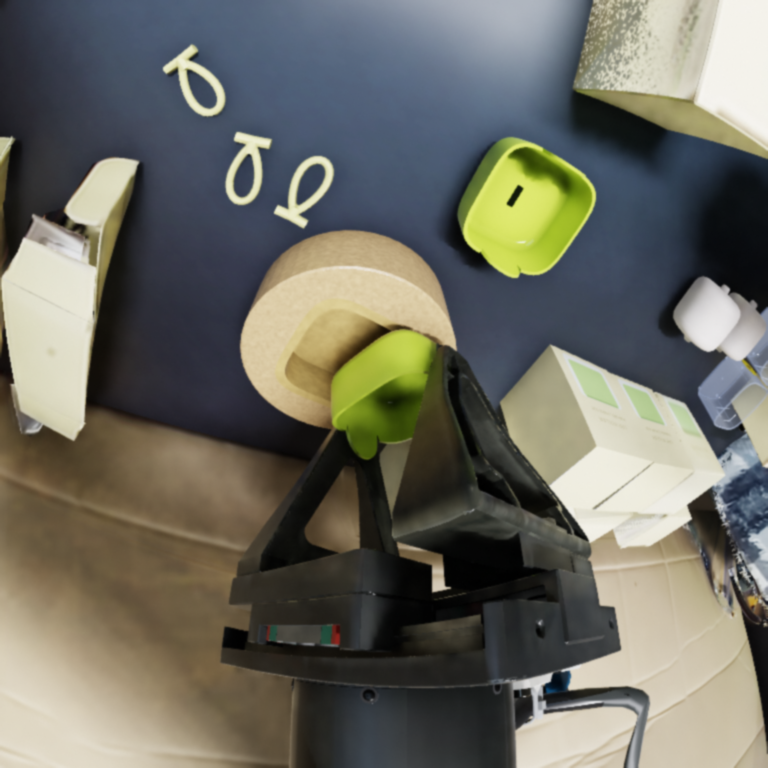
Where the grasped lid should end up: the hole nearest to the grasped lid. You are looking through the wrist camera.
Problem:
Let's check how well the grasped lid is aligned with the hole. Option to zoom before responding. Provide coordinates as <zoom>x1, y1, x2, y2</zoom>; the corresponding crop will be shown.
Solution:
<zoom>170, 160, 530, 520</zoom>
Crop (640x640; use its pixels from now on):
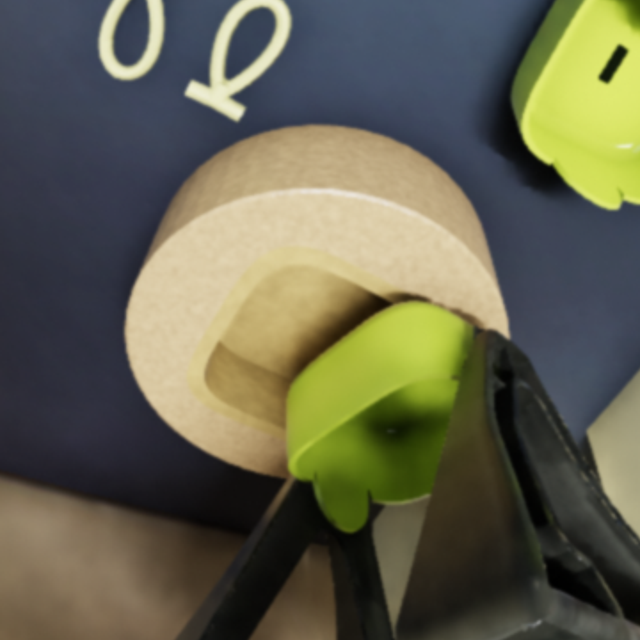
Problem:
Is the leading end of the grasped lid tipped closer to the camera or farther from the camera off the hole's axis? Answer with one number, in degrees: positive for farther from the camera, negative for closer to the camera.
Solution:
-11
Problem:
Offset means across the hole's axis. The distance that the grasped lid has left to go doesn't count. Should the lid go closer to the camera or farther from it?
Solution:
Farther
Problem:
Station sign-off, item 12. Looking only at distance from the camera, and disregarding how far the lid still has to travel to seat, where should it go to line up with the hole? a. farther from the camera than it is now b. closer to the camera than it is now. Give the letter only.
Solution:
a
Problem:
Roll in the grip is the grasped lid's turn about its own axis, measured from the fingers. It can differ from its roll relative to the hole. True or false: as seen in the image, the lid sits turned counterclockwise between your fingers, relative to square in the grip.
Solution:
False
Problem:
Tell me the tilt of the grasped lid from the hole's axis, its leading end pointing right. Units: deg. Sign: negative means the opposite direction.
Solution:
-7
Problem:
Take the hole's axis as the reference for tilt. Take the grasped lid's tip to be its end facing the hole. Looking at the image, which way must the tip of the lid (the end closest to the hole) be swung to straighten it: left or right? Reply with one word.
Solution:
right
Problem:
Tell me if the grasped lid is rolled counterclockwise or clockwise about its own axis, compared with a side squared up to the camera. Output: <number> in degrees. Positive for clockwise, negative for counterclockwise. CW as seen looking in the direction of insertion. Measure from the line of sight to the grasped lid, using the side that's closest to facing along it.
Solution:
-36
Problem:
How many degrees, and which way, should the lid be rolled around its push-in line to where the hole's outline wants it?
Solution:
11° counterclockwise.
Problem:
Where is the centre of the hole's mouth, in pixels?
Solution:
[315, 363]
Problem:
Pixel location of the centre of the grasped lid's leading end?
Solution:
[397, 366]
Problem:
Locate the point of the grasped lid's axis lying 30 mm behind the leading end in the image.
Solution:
[422, 486]
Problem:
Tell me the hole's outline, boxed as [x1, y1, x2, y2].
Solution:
[204, 264, 432, 441]
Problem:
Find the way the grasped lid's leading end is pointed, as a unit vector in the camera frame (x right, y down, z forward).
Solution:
[-0.15, -0.82, 0.55]
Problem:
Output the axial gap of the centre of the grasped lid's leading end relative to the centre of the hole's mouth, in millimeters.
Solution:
3.8 mm
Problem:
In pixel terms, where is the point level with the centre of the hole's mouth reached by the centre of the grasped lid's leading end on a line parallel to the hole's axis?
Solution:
[396, 354]
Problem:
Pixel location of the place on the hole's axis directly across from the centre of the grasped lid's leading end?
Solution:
[314, 374]
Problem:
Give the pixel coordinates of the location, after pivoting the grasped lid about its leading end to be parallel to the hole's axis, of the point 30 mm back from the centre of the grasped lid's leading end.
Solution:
[404, 472]
